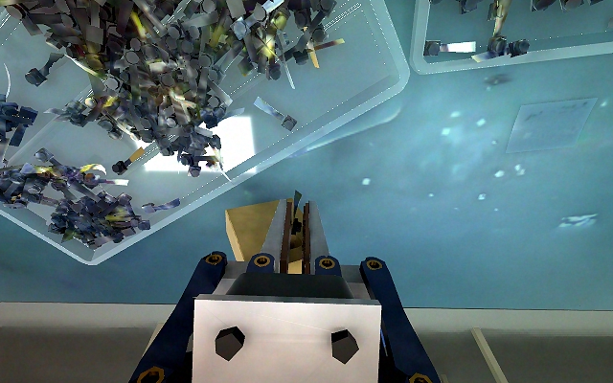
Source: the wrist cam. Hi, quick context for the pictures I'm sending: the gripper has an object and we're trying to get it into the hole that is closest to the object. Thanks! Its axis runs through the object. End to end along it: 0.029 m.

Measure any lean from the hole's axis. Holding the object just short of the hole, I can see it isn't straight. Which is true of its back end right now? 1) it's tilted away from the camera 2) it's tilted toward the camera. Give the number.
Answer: 1

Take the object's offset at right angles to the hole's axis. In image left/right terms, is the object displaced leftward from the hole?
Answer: No
